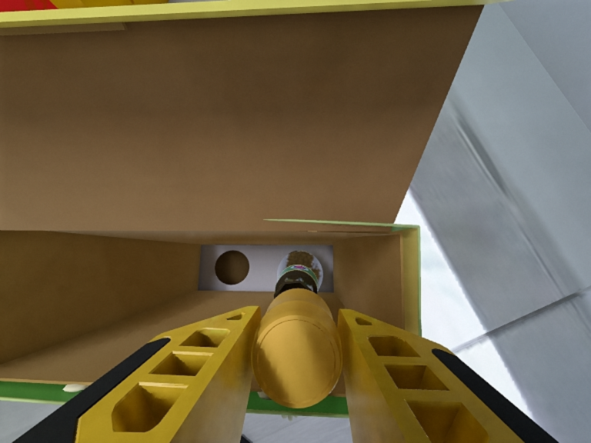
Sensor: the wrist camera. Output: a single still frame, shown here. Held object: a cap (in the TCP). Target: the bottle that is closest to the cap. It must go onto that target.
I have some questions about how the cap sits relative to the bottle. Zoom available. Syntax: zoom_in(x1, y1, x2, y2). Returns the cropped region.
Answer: zoom_in(220, 250, 350, 380)
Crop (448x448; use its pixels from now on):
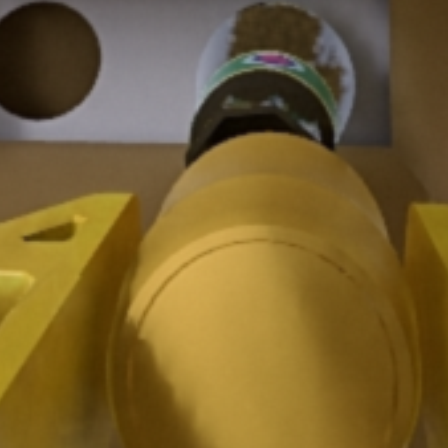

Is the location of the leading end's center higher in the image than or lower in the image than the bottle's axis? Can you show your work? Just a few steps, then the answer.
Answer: Leading end at (270, 250), bottle at (255, 177)
Gap along the axis ≈ 31.5 mm
Pushed straight on, it lands at (276, 191)
Its miss has a component of 12.9 px down in the image
Scale that way ≈ 5.47 px/mm
Offset = 12.9 / 5.47 = 2.4 mm
=> Lower

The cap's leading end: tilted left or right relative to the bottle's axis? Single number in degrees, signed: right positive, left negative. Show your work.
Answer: Leading end at (270, 250)
30 mm back along its center line: (263, 360)
If it were straight, that would be at (260, 353)
The difference has a component of 2.3 px right
At about 9.61 px/mm, that's 2.3 / 9.61 = 0.2 mm
Its rear end leans asin(0.2 / 30) = 0° that way
=> 0

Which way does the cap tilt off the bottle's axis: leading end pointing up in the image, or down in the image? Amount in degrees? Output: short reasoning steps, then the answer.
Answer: Leading end at (270, 250)
30 mm back along its center line: (263, 360)
If it were straight, that would be at (260, 353)
The difference has a component of 6.9 px down in the image
At about 10.35 px/mm, that's 6.9 / 10.35 = 0.7 mm
Its rear end leans asin(0.7 / 30) = 1° that way, so its leading end points up in the image
=> Up, 1 degree
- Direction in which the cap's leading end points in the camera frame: [0.04, 0.11, 0.99]
